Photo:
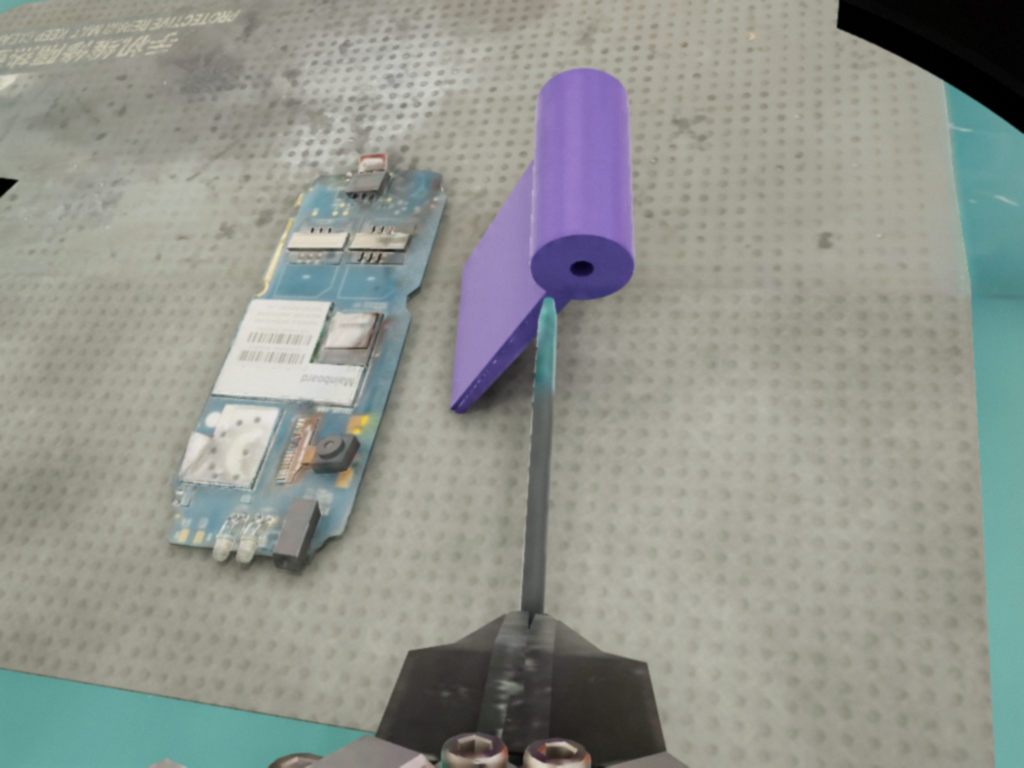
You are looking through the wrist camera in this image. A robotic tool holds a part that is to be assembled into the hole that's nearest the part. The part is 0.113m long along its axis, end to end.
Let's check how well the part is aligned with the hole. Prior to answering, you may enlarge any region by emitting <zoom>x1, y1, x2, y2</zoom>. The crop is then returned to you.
<zoom>450, 220, 680, 450</zoom>
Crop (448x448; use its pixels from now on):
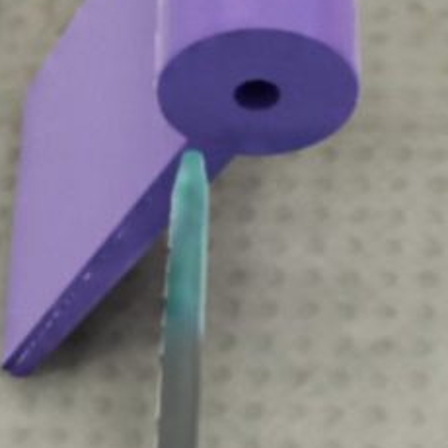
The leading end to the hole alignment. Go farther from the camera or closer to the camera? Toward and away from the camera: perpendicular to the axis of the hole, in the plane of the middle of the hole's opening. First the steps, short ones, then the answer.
Leading end at (192, 156), hole at (256, 95)
Gap along the axis ≈ 3.3 mm
Pushed straight in, it lands at (193, 129)
Its miss has a component of 35.0 px farther from the camera
Scale that way ≈ 6.5 px/mm
Offset = 35.0 / 6.5 = 5.4 mm
Final answer: Closer
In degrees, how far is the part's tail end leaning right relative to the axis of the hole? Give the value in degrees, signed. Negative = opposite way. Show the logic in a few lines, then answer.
Leading end at (192, 156)
20 mm back along its center line: (182, 333)
If it were straight, that would be at (187, 332)
The difference has a component of 4.9 px left
At about 11.0 px/mm, that's 4.9 / 11.0 = 0.4 mm
Its tail end leans asin(0.4 / 20) = 1° that way, so its leading end points right
Final answer: -1
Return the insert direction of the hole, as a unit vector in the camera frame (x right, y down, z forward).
[0.04, -0.85, 0.53]
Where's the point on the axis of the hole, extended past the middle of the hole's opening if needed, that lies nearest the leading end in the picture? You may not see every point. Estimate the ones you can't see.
(256, 122)
